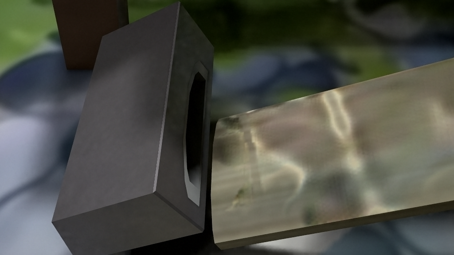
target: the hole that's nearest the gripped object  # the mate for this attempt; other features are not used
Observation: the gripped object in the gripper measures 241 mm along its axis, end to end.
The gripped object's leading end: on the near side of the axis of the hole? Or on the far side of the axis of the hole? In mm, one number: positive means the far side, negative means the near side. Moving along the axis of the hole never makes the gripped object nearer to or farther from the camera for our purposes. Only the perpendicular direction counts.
-6
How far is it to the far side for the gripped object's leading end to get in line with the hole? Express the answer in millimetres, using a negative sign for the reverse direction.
6
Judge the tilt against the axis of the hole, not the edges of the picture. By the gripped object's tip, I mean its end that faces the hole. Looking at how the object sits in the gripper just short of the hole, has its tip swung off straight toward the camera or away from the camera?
Its tip has swung 4° toward the camera.
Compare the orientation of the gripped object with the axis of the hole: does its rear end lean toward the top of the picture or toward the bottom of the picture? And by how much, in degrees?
3° down
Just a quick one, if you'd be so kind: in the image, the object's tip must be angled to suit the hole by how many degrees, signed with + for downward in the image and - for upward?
+3°
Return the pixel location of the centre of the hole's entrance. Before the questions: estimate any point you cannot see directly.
[195, 122]
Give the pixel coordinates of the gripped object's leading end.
[217, 175]
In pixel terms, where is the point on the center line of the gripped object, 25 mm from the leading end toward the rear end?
[293, 158]
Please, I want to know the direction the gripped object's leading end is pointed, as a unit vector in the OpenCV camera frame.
[-0.92, 0.24, 0.32]
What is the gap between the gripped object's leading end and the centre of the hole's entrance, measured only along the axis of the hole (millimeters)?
5
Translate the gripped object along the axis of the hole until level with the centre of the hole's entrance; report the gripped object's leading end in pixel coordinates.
[204, 179]
